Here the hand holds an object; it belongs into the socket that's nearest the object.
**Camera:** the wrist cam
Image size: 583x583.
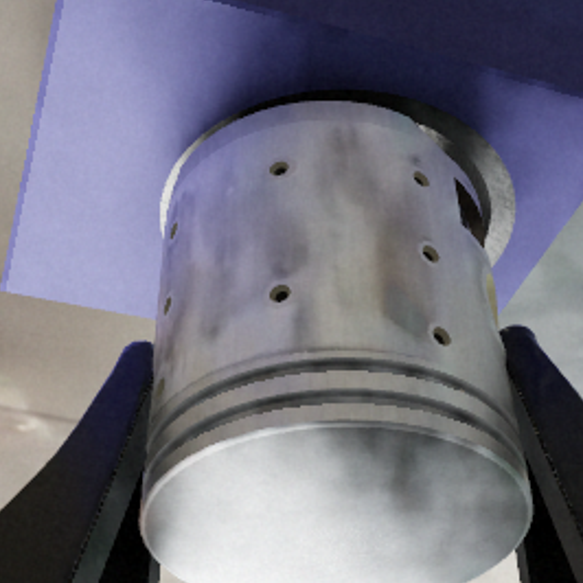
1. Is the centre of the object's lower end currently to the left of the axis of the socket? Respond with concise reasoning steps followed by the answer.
Leading end at (323, 219), socket at (337, 225)
Gap along the axis ≈ 3.8 mm
Pushed straight in, it lands at (322, 203)
Its miss has a component of 14.6 px to the left
Scale that way ≈ 5.63 px/mm
Offset = 14.6 / 5.63 = 2.6 mm
Final answer: Yes
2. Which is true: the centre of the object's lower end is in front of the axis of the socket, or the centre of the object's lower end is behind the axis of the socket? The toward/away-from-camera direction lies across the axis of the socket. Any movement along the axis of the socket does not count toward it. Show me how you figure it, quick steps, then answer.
Leading end at (323, 219), socket at (337, 225)
Gap along the axis ≈ 3.8 mm
Pushed straight in, it lands at (322, 203)
Its miss has a component of 21.6 px toward the viewer
Scale that way ≈ 3.86 px/mm
Offset = 21.6 / 3.86 = 5.6 mm
Final answer: In front
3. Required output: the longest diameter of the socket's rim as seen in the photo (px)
307 px
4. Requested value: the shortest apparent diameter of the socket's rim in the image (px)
208 px
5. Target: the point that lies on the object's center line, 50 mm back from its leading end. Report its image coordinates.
(334, 474)
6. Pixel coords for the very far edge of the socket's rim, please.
(340, 318)
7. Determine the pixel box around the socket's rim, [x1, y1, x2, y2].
[184, 110, 491, 318]
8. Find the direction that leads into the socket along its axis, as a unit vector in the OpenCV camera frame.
[-0.02, -0.74, 0.67]
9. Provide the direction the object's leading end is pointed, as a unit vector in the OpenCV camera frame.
[-0.03, -0.74, 0.68]
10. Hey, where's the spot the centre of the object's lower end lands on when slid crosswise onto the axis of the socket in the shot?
(338, 240)
